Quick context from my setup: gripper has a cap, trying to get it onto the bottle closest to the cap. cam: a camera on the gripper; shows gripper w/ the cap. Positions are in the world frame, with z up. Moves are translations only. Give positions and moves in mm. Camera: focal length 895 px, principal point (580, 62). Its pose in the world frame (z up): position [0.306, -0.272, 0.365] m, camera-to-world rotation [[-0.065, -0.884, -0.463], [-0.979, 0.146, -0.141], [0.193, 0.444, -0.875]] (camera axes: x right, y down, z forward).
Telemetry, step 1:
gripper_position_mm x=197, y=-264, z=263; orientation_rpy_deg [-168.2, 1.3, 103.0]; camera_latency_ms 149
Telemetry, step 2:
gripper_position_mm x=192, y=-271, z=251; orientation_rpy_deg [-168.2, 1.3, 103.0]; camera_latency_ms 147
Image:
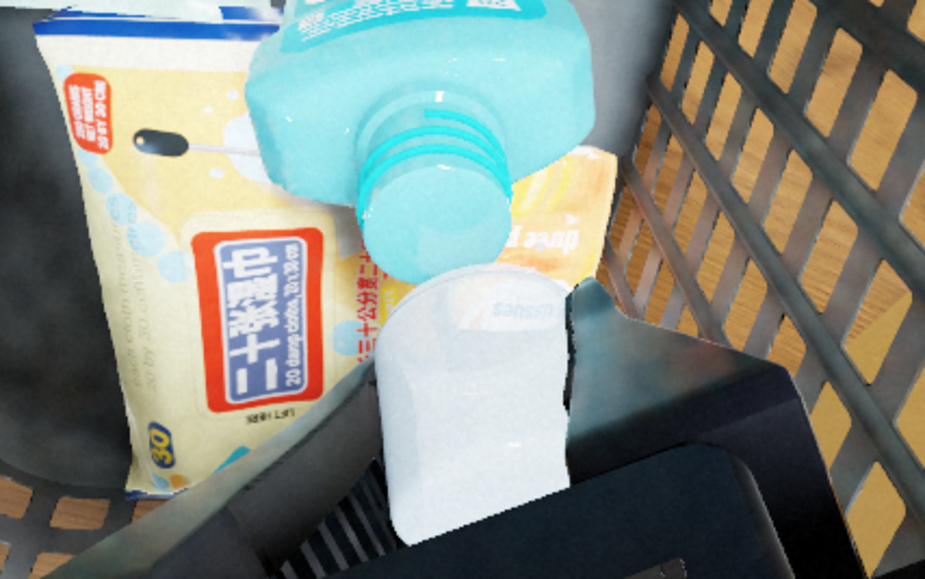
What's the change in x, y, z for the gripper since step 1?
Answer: x=-5, y=-7, z=-12
